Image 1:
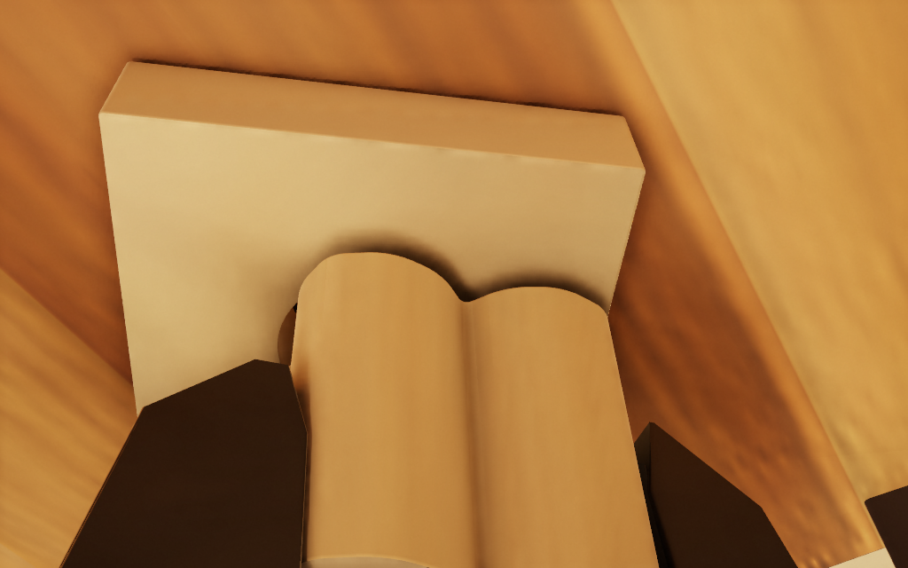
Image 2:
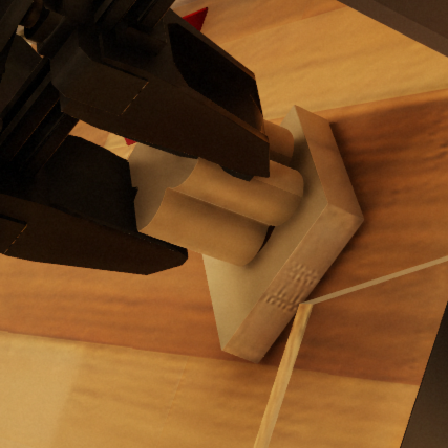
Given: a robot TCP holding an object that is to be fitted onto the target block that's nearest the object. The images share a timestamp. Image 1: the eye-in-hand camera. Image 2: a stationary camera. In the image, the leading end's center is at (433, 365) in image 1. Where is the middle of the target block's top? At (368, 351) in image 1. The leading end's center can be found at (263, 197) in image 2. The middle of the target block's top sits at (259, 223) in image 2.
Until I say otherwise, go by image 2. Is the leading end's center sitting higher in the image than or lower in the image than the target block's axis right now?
higher
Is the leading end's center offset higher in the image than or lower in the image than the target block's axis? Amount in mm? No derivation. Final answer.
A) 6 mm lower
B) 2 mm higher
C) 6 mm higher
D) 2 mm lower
C
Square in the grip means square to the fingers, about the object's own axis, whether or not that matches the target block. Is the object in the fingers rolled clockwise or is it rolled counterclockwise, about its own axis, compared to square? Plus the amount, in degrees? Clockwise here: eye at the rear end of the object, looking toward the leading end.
1° counterclockwise
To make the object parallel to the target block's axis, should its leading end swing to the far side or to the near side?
near side
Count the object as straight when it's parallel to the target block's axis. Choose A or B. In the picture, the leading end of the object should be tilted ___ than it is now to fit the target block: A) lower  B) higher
A
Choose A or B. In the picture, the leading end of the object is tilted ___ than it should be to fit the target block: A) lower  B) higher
B
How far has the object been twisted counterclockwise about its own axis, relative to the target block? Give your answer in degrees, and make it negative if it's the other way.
-11
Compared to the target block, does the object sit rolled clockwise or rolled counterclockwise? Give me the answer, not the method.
clockwise
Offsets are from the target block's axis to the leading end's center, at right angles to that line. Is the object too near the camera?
Yes
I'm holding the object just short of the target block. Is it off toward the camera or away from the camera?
It's off toward the camera.
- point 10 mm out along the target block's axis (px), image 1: (364, 432)
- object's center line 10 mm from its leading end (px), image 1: (436, 460)
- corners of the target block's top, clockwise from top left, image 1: (95, 112), (657, 158), (556, 517), (145, 500)
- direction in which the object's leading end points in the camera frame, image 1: [-0.04, -0.71, 0.70]
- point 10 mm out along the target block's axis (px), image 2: (219, 206)
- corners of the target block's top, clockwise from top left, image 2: (294, 99), (328, 202), (221, 355), (198, 241)
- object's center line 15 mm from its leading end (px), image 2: (206, 176)
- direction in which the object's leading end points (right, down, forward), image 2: [0.77, 0.32, 0.55]
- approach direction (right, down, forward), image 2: [0.81, 0.39, 0.44]
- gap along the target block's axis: 2 mm
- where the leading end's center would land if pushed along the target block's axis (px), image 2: (272, 201)
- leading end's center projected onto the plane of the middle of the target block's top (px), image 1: (433, 349)
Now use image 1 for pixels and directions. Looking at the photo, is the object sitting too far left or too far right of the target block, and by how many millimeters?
Too far right, 6 mm
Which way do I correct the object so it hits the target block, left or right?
left
